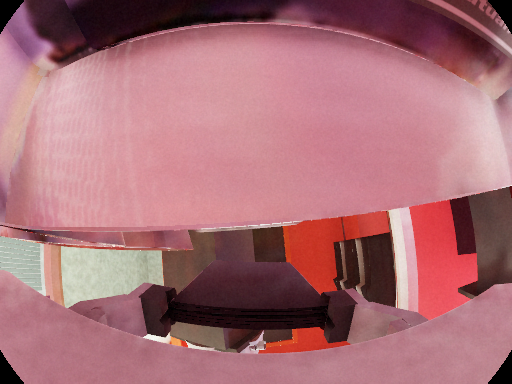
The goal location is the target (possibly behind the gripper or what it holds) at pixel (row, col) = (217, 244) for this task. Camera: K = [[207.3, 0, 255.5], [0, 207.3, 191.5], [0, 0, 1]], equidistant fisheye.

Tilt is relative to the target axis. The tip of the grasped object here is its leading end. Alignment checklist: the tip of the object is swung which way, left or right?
right

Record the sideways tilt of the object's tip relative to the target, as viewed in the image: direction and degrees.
Right, 6°

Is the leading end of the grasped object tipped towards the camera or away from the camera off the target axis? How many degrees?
towards, 8°

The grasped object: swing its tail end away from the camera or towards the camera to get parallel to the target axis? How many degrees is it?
towards, 8°

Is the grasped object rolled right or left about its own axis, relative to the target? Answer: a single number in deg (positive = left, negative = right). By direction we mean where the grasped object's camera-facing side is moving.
1

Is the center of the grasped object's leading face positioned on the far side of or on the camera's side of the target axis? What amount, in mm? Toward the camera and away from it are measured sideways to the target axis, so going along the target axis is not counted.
Hard to tell from this view: probably between 1.0 mm to the far side and 16.0 mm to the far side. I'd look again from closer, or from another side.
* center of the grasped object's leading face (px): [250, 276]
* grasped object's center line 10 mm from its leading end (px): [250, 292]
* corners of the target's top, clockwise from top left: [87, 188], [393, 163], [299, 224], [196, 232]
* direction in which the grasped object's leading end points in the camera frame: [0.03, -0.99, 0.14]
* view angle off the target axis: 81°
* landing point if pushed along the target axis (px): [245, 218]
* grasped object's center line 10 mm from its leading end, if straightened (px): [252, 292]
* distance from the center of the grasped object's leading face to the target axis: 6.4 mm
